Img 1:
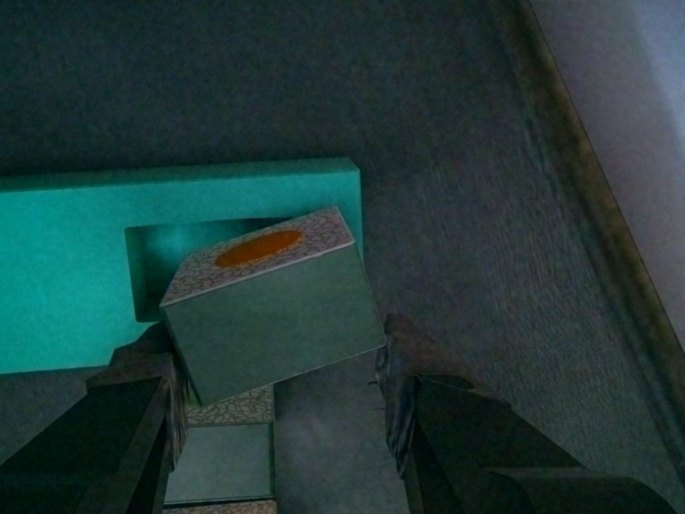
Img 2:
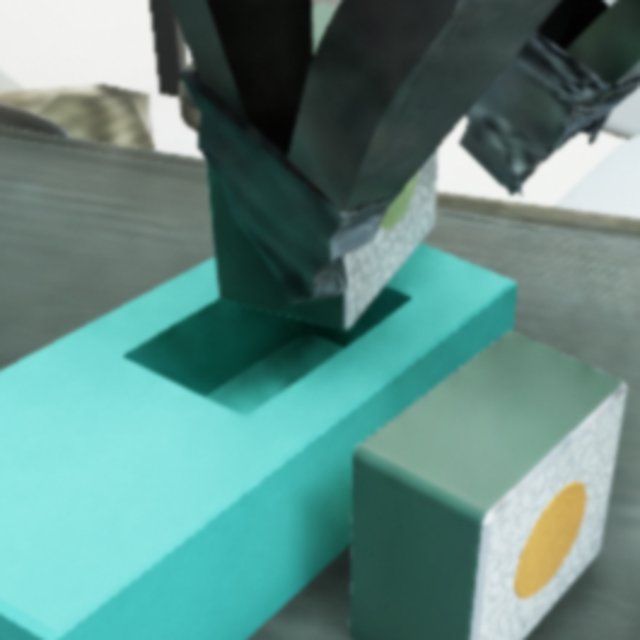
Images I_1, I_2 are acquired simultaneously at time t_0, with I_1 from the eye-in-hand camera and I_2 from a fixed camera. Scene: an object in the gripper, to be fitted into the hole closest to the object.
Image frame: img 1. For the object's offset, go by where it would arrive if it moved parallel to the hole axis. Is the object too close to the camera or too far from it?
Too close
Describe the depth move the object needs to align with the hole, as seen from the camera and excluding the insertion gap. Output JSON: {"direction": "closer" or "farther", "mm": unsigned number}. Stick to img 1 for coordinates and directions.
{"direction": "farther", "mm": 3.1}
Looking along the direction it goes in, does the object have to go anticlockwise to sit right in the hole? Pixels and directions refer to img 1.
No
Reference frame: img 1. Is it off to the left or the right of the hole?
right
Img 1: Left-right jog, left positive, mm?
13.8 mm
